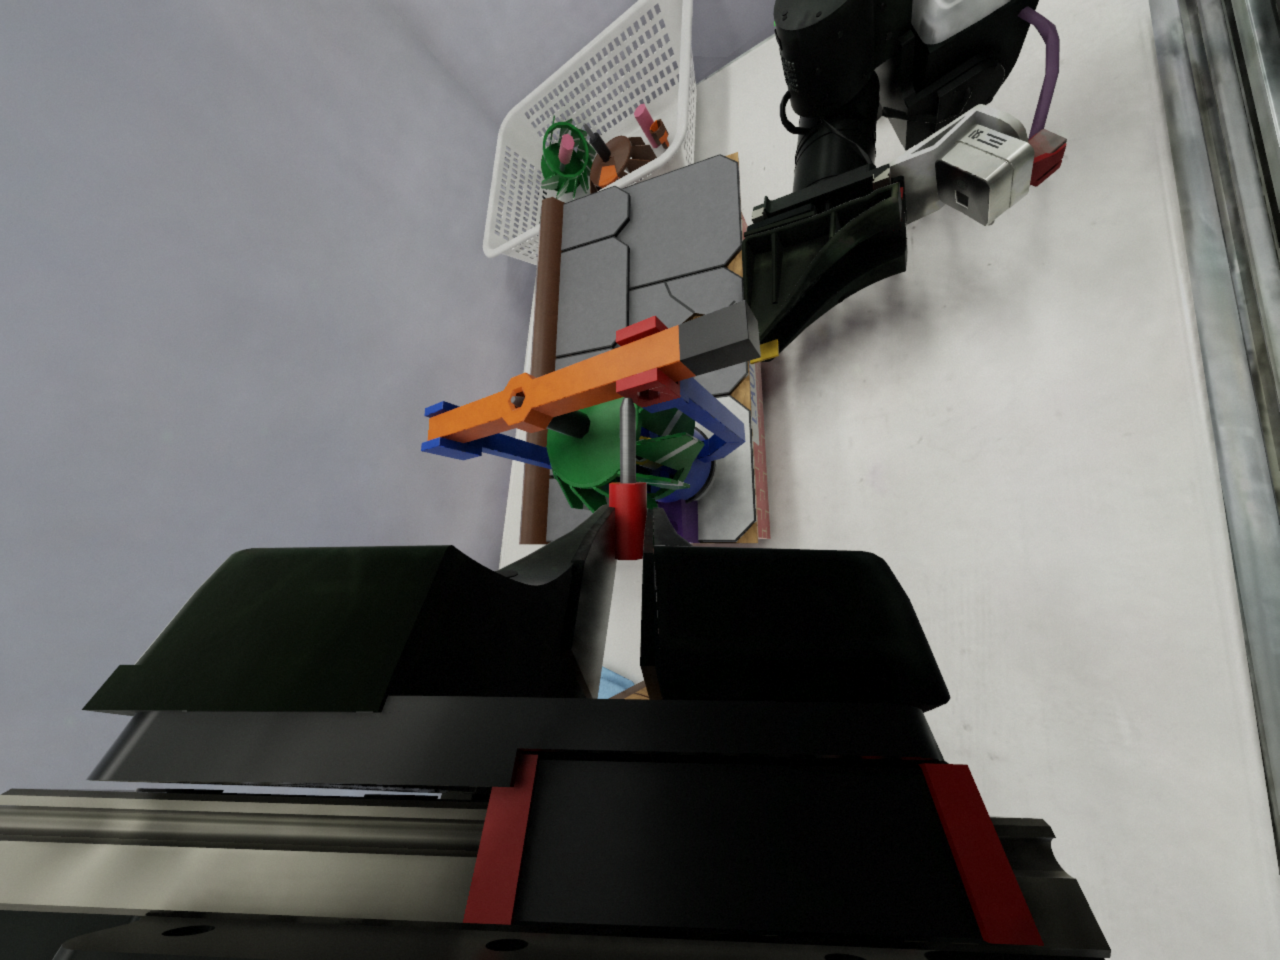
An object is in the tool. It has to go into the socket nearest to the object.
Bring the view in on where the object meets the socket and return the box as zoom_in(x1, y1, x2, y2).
zoom_in(580, 370, 690, 480)
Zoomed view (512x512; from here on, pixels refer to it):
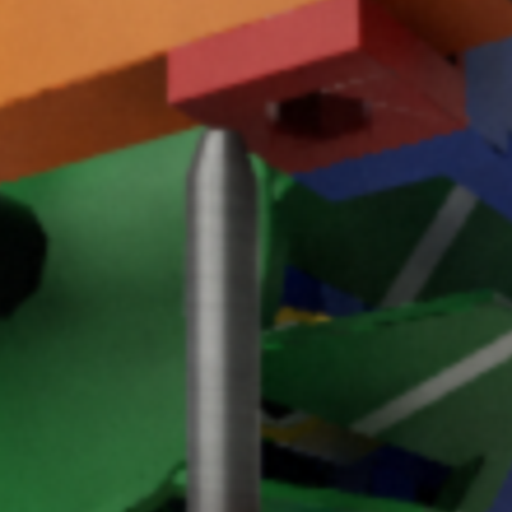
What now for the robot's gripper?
Swing the object's back end 13 deg nearer to the camera, pivoting on its leading end. Shift the object 8.0 mm to the right and 1.1 mm further from the camera. Then slide it straight in.
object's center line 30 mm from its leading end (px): (223, 501)
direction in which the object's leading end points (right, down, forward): [-0.01, -1.00, -0.04]
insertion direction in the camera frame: [-0.02, -0.98, 0.20]
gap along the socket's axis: 1.5 mm
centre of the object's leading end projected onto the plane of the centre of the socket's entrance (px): (220, 113)
